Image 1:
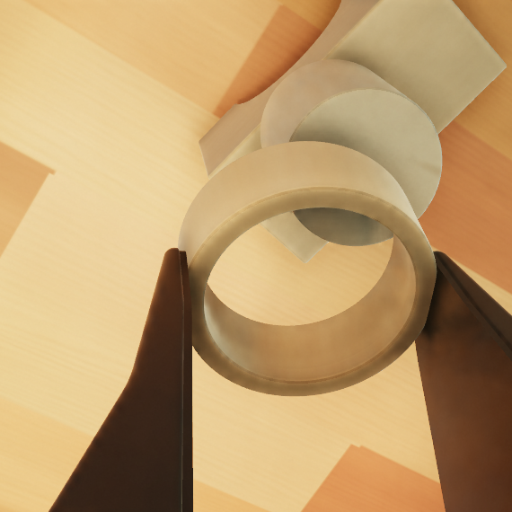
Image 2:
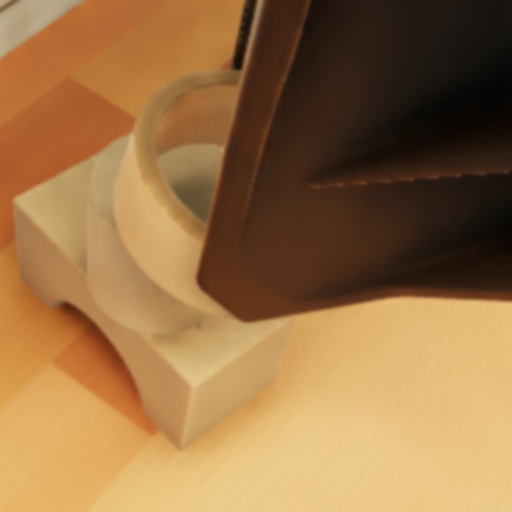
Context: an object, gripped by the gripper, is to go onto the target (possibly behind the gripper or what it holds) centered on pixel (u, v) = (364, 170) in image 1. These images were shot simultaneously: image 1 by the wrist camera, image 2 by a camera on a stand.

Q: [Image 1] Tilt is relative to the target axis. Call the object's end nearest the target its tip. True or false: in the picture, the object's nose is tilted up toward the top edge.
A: True
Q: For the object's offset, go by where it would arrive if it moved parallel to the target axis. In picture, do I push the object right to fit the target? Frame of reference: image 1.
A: Yes
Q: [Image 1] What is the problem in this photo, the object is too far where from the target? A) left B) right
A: A
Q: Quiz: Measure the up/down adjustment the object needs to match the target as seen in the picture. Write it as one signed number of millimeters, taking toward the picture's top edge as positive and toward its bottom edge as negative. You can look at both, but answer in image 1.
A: +10.8 mm
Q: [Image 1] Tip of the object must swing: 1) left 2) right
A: 1
